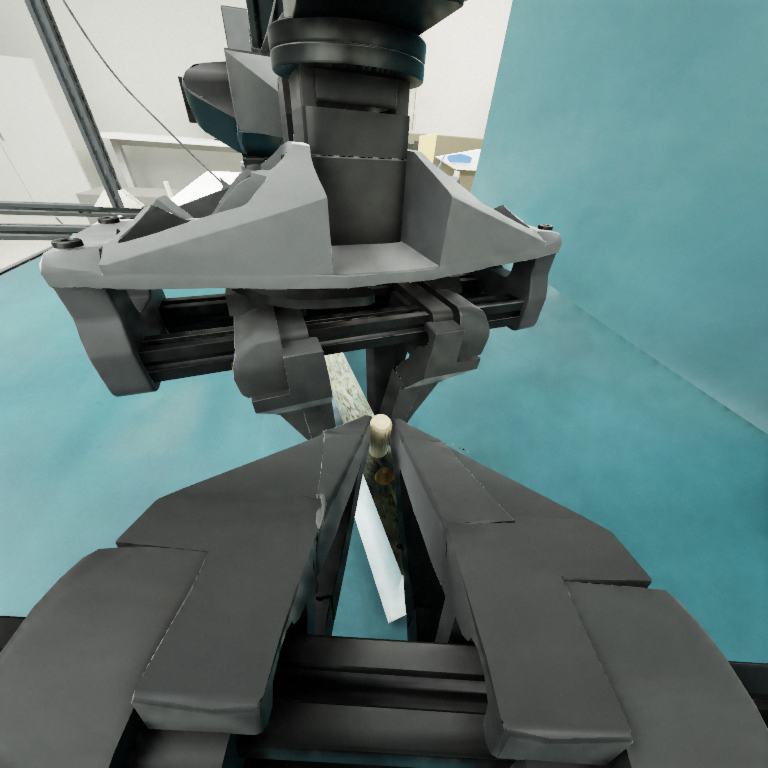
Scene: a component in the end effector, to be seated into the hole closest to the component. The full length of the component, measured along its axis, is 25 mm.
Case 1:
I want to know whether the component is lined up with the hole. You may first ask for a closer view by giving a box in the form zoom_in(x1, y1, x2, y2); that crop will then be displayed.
zoom_in(320, 360, 470, 510)
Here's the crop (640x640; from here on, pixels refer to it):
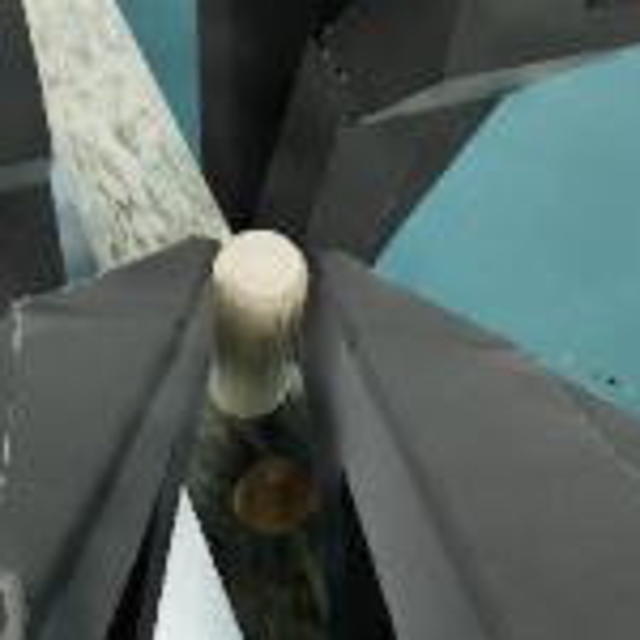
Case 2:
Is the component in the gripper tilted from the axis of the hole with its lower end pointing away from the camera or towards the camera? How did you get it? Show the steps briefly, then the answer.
If it were straight, the component would be seen about 38° from end-on
It's seen about 25° from end-on
Its rear end leans 38 - 25 = 13° towards the camera, so its lower end points away from the camera
So: Away
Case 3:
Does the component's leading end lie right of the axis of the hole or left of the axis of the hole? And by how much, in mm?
3.8 mm left
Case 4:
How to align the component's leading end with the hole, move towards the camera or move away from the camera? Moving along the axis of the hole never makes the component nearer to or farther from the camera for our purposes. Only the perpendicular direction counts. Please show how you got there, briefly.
Lower end at x=246, y=387, hole at x=275, y=494
Gap along the axis ≈ 3.2 mm
Pushed straight in, it lands at x=244, y=408
Its miss has a component of 82.8 px away from the camera
Scale that way ≈ 8.72 px/mm
Offset = 82.8 / 8.72 = 9.5 mm
So: Towards
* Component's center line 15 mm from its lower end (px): x=255, y=315
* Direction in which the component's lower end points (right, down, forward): [-0.07, 0.60, 0.80]
